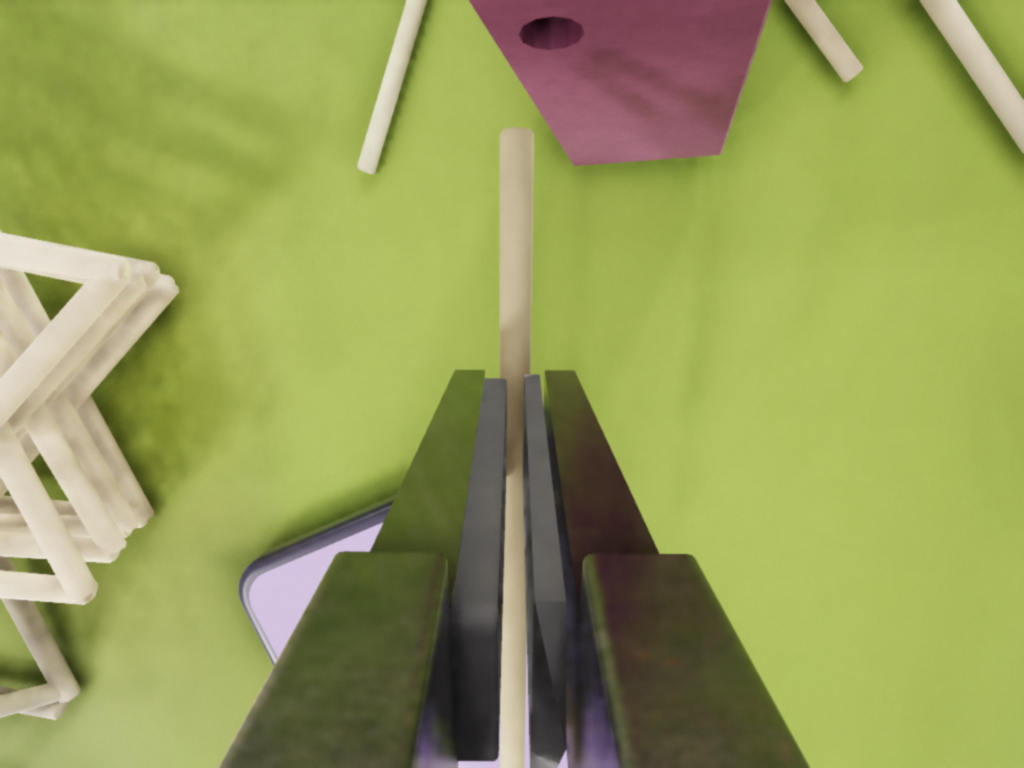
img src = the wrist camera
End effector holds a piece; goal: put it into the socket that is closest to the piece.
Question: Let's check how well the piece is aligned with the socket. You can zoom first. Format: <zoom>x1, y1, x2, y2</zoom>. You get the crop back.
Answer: <zoom>180, 0, 740, 560</zoom>
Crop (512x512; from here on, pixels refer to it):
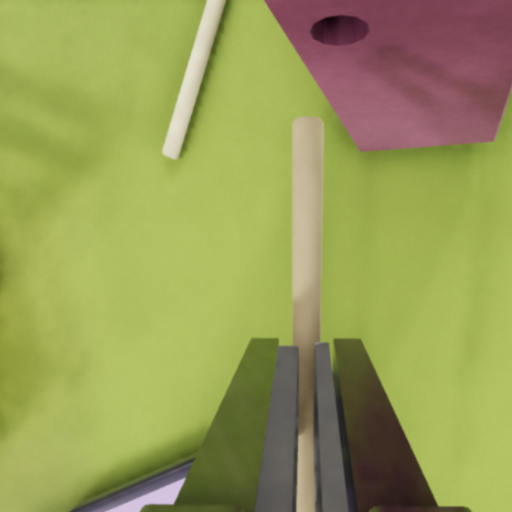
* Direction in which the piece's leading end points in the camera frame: [0.01, -0.97, -0.25]
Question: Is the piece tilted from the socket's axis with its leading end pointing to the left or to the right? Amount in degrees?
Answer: Right, 1°
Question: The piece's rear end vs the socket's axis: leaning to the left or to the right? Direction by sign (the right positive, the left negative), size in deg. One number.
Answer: -1
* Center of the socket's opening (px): x=339, y=31
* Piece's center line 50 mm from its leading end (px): x=305, y=459
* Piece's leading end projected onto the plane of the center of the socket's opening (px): x=307, y=23
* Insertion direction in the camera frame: [0.00, -0.99, -0.13]
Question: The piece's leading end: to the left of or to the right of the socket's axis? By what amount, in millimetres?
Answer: Left, 4.2 mm
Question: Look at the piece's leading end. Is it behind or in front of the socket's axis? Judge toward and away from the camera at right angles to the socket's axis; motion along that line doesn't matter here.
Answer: In front
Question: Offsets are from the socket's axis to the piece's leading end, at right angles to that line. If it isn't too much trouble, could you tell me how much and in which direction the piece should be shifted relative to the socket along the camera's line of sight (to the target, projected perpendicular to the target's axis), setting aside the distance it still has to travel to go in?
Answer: 2.2 mm away from the camera
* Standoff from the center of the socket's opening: 11.9 mm
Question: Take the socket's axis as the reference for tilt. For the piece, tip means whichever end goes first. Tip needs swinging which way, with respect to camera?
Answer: Away from the camera.
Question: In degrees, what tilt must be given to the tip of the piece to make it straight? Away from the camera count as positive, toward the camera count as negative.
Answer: +7°
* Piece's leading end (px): x=307, y=118
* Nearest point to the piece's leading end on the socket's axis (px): x=339, y=123
